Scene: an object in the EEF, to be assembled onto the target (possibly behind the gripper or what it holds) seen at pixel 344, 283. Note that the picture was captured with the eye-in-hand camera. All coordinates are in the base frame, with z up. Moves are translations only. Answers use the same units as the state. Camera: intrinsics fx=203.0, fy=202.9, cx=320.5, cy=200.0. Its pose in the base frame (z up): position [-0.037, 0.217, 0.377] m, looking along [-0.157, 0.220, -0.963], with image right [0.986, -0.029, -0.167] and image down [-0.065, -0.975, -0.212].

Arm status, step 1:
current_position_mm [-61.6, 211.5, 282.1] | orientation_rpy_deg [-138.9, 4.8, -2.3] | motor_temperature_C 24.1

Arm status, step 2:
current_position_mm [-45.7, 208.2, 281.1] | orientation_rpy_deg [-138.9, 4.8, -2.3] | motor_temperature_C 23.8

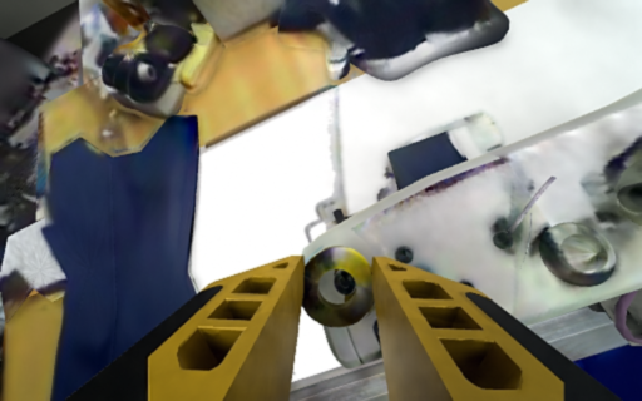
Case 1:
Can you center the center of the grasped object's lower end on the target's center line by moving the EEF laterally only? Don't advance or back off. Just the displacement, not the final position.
[3.6, -0.3, 0.0]
